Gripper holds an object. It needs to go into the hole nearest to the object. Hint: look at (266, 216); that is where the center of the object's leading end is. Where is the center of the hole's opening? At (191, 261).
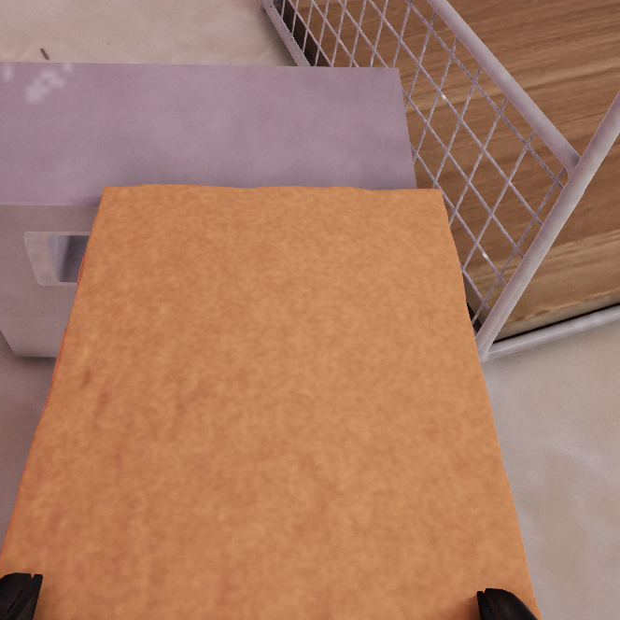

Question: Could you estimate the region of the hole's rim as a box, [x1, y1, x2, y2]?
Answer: [40, 233, 338, 287]

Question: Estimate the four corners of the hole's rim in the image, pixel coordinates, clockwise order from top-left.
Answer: (40, 233), (338, 238), (331, 287), (59, 282)

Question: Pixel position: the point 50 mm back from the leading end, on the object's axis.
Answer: (258, 435)

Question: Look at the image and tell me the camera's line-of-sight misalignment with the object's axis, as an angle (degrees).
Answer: 43 degrees

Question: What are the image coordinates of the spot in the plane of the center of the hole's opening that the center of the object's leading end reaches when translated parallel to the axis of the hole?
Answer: (267, 182)

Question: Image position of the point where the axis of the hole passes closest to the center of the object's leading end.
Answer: (188, 292)

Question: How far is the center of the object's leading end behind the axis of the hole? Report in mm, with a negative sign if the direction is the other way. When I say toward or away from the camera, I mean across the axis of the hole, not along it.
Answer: -30.1

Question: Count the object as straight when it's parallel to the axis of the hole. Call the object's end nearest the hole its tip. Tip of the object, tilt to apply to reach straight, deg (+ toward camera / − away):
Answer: 6°

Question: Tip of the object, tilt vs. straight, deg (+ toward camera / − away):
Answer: -6°

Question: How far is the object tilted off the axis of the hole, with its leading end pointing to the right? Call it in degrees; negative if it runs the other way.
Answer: 1

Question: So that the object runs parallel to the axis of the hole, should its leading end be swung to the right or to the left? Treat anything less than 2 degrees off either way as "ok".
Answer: ok

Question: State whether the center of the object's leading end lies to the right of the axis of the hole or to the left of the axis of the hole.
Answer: right

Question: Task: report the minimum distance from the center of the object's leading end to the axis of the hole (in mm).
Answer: 34.1 mm
